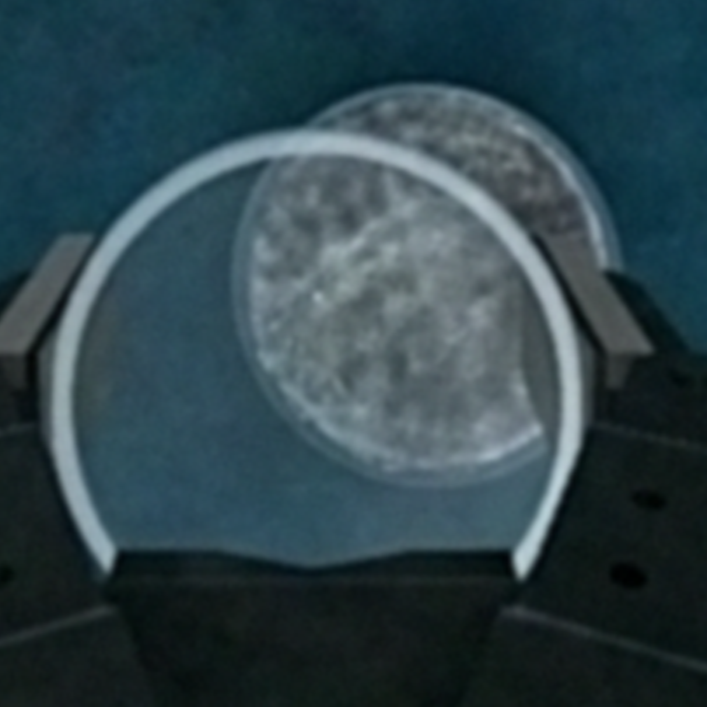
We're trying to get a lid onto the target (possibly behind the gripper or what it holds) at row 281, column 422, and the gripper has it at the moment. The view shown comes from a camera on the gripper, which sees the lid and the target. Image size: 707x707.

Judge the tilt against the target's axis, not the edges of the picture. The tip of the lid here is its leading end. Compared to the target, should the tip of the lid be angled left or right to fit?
Right.

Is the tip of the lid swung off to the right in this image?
No.

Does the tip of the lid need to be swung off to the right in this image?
Yes.

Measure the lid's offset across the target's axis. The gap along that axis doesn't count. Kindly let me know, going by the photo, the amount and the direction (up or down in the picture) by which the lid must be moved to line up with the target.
Up, 6.6 mm

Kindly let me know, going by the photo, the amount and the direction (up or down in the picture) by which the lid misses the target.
Down, 6.6 mm

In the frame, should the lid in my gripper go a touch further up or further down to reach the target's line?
up

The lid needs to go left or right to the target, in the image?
Right

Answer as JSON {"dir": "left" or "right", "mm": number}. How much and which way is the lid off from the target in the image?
{"dir": "left", "mm": 11.1}

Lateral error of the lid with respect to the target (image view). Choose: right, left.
Left
